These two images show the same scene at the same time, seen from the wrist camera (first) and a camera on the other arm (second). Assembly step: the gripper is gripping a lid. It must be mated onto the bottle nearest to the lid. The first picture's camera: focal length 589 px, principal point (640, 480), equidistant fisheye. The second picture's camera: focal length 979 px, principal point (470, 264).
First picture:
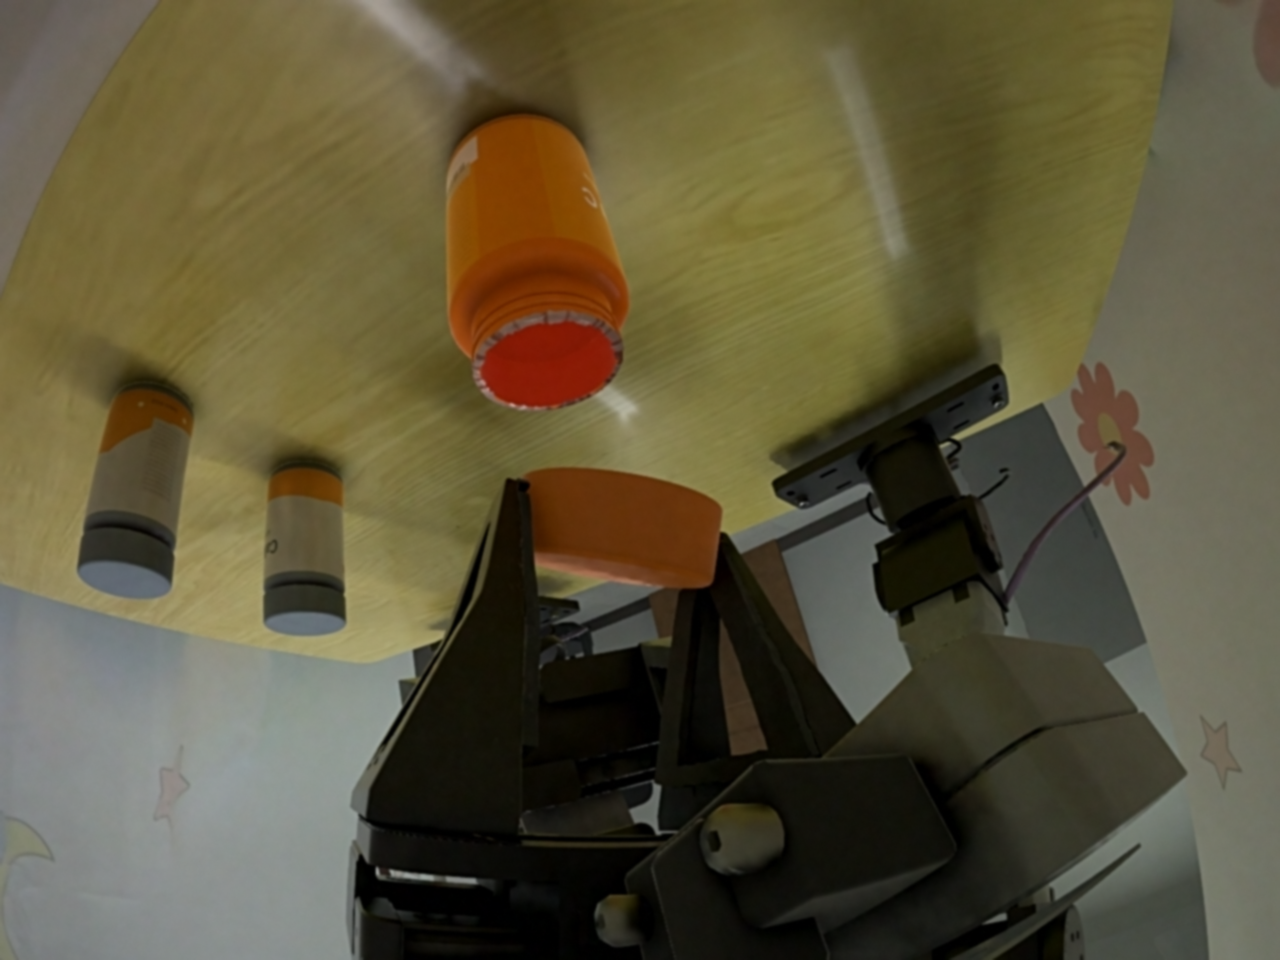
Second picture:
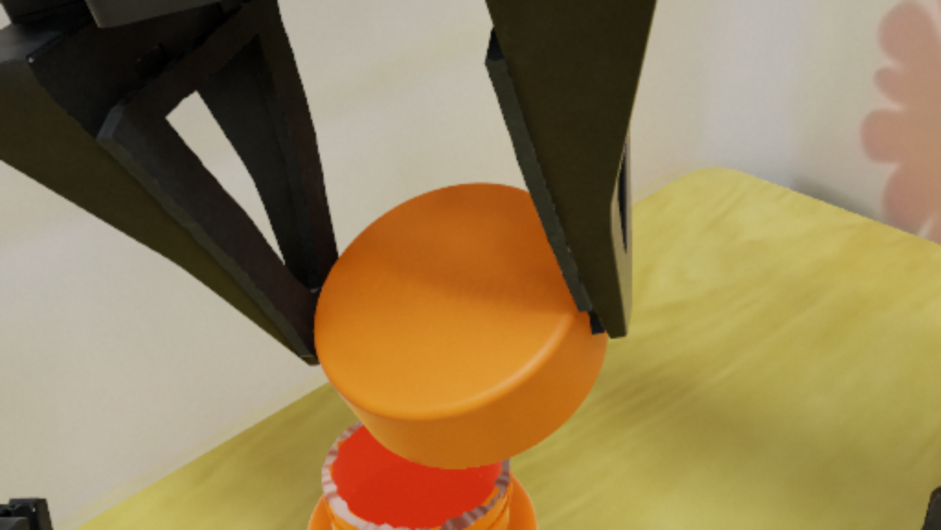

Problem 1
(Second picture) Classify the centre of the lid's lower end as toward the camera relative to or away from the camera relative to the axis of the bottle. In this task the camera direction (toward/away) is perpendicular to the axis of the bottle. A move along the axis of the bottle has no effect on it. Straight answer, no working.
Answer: toward

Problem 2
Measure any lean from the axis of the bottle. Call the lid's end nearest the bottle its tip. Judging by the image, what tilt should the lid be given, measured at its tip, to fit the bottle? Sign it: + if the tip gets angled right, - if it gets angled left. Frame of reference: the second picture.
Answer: -18°

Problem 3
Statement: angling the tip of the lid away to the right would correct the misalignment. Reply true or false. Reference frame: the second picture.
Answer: false

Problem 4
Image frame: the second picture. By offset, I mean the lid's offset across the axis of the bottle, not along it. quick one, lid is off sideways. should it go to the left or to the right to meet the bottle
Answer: to the left

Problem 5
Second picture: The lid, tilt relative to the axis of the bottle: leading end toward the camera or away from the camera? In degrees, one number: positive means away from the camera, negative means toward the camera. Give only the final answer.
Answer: +17

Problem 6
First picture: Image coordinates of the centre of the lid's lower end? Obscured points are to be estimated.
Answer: (621, 498)

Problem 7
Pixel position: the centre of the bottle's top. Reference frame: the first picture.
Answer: (550, 367)

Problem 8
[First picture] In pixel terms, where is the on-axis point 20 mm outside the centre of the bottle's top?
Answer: (561, 430)

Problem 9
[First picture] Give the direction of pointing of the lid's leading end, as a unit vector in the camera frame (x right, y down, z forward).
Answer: [0.15, -0.96, 0.26]

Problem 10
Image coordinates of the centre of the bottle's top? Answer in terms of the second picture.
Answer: (417, 463)

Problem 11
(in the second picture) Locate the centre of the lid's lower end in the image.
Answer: (475, 345)

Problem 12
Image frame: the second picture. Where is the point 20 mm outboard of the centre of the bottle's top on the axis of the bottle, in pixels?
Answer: (410, 391)

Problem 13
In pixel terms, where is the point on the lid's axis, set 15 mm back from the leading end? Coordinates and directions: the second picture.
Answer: (449, 300)

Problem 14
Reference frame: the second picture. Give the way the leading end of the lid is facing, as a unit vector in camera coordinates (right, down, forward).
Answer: [0.32, 0.59, 0.74]

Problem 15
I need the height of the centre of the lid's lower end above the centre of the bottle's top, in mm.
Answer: 36 mm

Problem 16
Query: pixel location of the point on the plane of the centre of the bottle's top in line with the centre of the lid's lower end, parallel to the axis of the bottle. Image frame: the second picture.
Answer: (481, 484)

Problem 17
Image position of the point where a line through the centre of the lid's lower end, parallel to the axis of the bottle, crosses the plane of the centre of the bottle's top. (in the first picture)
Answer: (594, 382)

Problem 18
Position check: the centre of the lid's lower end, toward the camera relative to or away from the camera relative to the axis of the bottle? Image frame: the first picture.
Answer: away

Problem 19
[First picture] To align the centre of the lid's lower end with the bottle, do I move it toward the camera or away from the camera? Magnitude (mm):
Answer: toward, 11 mm

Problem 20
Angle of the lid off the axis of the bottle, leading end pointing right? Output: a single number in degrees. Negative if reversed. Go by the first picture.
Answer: +21

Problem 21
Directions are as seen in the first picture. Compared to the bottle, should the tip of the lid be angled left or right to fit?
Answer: Left.
